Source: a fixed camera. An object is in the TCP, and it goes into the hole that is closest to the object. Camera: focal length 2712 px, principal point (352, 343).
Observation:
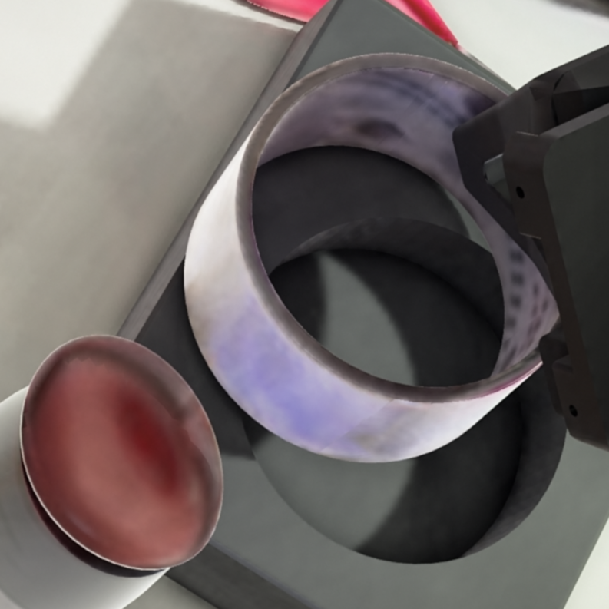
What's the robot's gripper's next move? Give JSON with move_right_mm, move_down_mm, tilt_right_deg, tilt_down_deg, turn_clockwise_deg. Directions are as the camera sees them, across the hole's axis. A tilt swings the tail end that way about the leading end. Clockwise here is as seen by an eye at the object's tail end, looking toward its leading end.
{"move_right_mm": 14.3, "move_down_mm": 19.5, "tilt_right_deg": 2, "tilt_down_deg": 5, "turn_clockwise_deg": 0}
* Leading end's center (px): (353, 294)
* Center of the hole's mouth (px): (405, 388)
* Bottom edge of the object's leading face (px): (358, 463)
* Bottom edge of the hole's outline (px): (406, 564)
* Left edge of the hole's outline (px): (235, 372)
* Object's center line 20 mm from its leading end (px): (382, 262)
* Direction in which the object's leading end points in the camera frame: [-0.32, 0.33, 0.89]
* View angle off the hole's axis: 26 degrees
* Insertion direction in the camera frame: [-0.35, 0.24, 0.90]
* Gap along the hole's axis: 4 mm
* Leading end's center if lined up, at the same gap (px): (413, 383)
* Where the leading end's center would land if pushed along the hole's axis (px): (346, 299)
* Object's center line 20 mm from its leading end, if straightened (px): (386, 270)
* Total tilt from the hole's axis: 5 degrees
